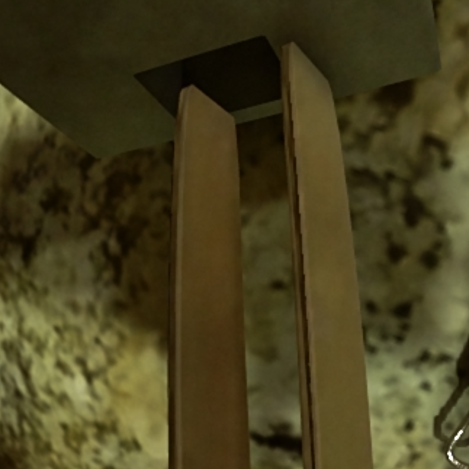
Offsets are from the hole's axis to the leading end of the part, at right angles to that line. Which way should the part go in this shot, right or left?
It should go left.
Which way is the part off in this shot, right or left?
It's off to the right.
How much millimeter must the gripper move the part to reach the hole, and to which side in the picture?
7.2 mm to the left
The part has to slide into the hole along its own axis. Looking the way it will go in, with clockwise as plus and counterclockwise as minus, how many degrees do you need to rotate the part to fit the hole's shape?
+11°
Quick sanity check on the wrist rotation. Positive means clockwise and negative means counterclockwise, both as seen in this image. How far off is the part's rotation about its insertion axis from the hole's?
-11°
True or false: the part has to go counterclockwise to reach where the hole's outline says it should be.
False.
